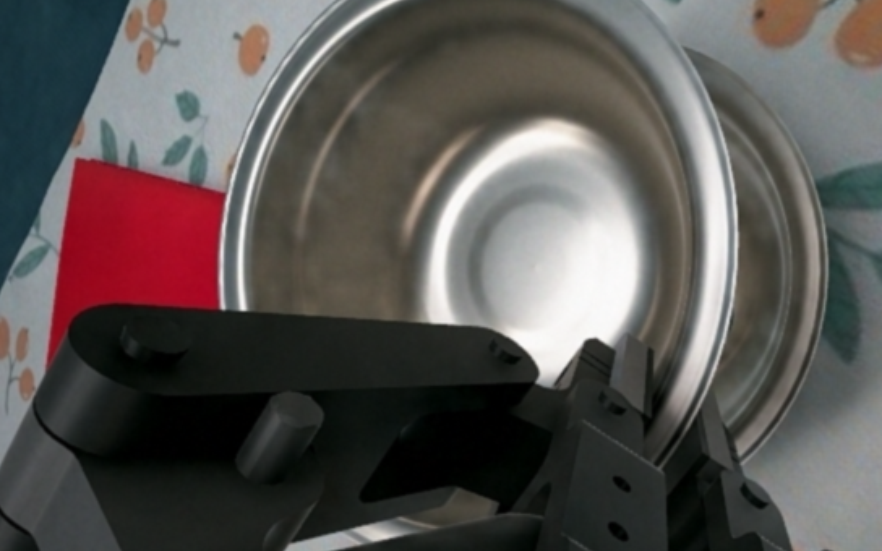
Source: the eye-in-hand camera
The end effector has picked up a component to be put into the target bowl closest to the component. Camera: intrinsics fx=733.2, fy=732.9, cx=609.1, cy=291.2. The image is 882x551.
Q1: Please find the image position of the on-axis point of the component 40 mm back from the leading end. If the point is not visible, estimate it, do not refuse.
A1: (445, 253)

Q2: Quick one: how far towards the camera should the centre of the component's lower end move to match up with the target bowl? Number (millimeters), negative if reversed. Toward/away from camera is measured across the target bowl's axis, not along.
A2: 6.3

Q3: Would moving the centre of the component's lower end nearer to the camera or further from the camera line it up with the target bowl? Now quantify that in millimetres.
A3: Nearer, 6.3 mm

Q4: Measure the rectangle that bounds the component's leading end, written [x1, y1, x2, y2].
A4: [431, 135, 662, 399]

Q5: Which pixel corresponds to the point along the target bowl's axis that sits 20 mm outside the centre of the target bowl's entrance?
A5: (548, 270)

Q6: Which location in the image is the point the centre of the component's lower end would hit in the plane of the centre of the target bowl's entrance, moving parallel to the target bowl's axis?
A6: (571, 270)

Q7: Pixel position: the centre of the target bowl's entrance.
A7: (589, 274)

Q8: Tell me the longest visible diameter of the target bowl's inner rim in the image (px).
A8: 424 px

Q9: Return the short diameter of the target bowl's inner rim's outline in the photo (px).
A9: 360 px

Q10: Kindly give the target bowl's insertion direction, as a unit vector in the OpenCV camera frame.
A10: [0.51, 0.03, 0.86]

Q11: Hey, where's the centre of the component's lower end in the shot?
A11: (538, 266)

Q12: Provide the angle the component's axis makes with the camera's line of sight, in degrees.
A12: 31°

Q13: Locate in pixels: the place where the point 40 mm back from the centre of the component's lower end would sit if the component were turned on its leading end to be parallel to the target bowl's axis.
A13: (431, 254)

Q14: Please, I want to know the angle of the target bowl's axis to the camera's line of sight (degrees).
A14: 32°

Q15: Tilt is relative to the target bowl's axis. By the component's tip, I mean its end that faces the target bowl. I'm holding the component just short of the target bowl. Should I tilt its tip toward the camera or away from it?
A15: Toward the camera.
